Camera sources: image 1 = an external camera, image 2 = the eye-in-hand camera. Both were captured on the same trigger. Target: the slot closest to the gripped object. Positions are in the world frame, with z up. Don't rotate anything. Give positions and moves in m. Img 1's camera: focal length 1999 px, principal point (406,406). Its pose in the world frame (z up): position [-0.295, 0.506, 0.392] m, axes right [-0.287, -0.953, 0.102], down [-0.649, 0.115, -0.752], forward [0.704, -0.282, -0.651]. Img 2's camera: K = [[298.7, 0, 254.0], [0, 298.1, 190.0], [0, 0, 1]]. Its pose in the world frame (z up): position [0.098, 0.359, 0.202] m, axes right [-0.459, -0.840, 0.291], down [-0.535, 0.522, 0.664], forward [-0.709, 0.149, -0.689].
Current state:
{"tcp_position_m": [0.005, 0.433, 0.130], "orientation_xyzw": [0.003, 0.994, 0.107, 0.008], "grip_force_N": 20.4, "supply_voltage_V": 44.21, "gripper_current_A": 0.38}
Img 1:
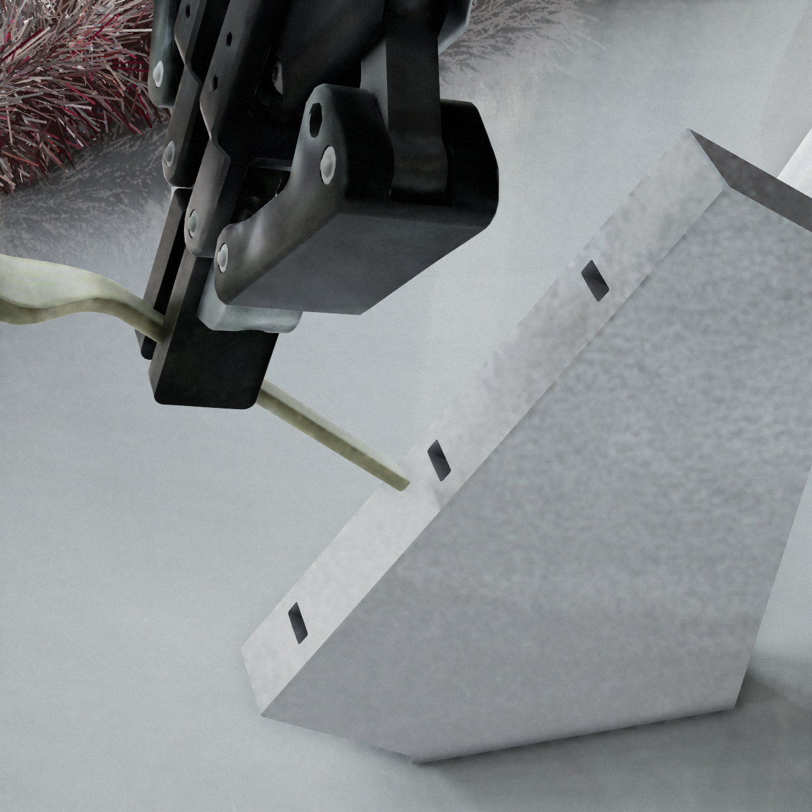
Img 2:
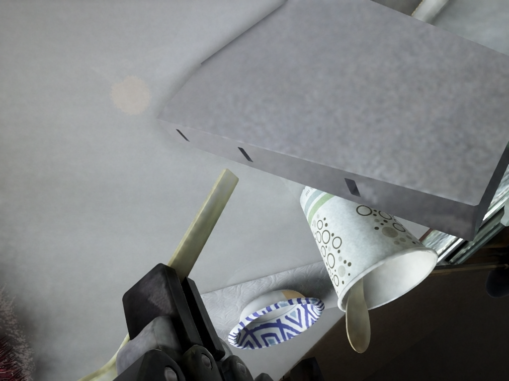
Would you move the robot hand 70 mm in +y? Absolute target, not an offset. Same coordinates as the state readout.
[0.005, 0.503, 0.130]
